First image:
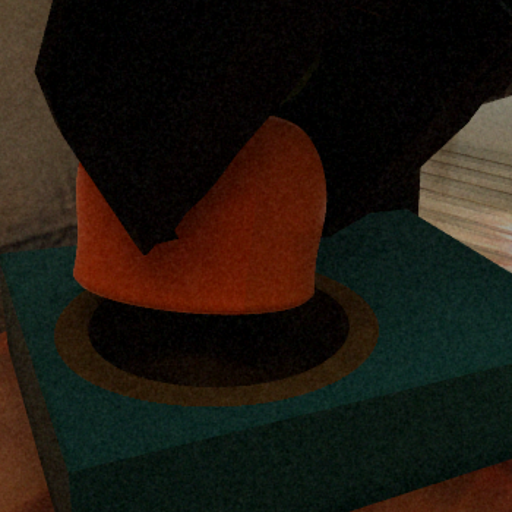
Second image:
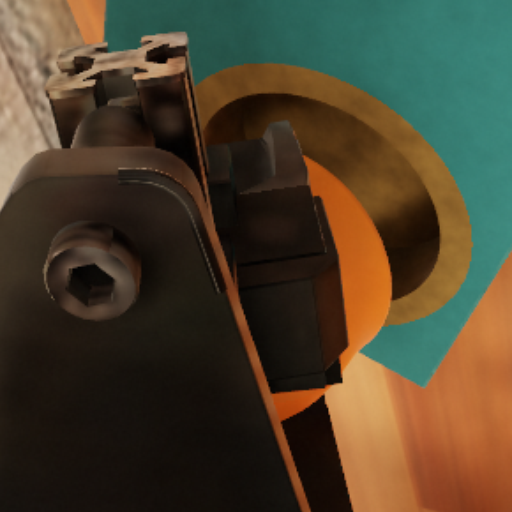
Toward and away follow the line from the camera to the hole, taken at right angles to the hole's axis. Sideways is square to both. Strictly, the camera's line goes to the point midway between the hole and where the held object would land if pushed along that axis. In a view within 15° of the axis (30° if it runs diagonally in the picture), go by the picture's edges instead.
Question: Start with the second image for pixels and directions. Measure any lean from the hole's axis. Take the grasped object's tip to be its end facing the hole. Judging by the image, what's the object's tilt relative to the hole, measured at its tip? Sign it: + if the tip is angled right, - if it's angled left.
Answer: 11°

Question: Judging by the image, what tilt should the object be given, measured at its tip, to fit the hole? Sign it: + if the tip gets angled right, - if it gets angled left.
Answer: -11°

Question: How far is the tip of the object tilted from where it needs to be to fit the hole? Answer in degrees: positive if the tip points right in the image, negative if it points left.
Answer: +11°

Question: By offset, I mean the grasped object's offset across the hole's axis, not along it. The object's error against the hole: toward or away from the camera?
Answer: Away

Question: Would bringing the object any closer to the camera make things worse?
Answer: No

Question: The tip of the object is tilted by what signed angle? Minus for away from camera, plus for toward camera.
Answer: -7°

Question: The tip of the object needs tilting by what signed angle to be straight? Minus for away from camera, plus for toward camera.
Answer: +7°
